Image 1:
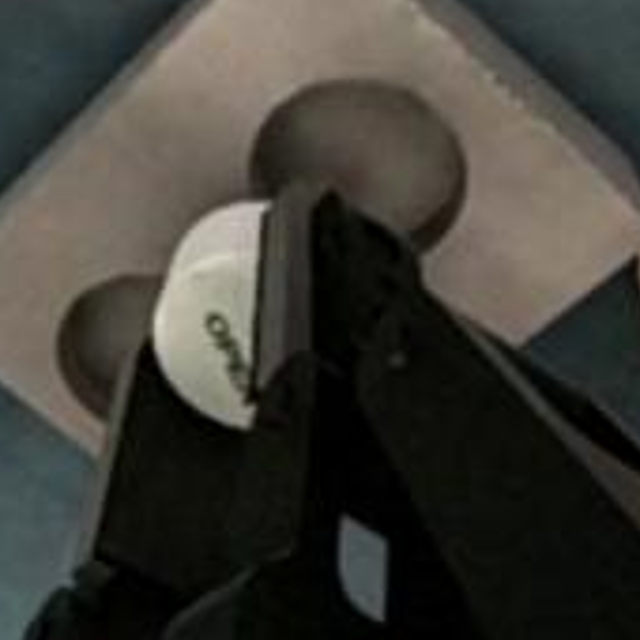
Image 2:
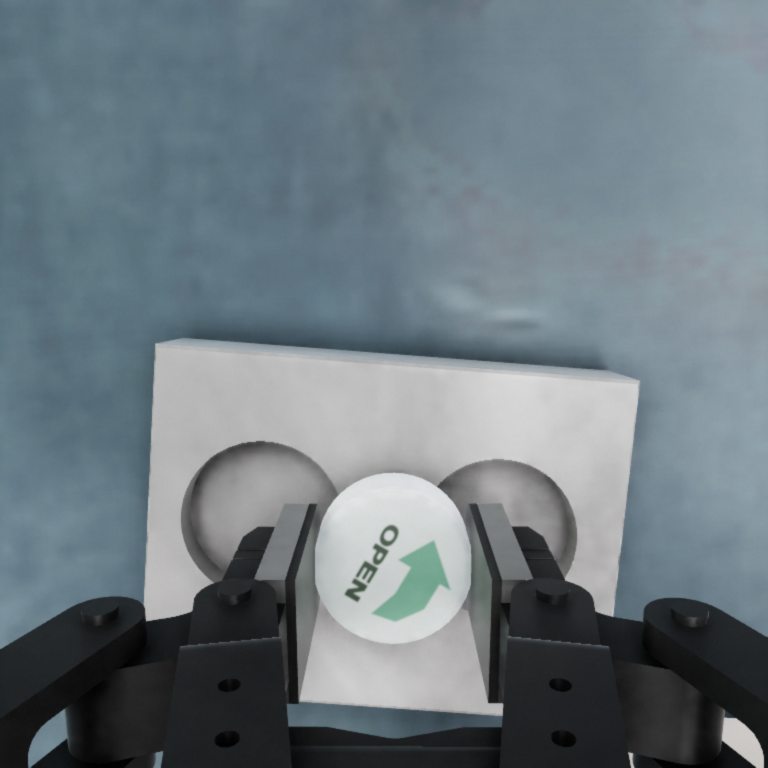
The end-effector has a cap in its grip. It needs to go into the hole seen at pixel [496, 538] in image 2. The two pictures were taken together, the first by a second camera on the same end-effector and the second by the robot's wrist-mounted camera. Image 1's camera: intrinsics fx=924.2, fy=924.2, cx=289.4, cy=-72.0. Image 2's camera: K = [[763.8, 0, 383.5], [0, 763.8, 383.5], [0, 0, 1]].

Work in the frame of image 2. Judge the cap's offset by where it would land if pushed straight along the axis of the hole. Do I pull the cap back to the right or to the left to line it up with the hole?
right
